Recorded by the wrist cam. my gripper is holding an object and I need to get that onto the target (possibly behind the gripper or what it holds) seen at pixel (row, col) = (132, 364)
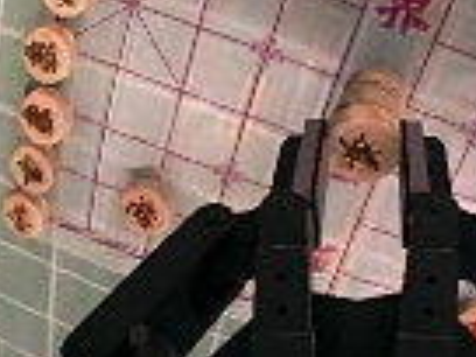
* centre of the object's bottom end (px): [363, 134]
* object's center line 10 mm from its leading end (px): [363, 153]
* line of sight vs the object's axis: 35°

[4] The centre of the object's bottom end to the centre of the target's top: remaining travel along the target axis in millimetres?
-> Hard to tell at this size: probably 2 to 24 mm. A closer look would help.
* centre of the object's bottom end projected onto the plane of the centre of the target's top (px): [365, 128]
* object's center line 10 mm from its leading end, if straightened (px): [361, 146]
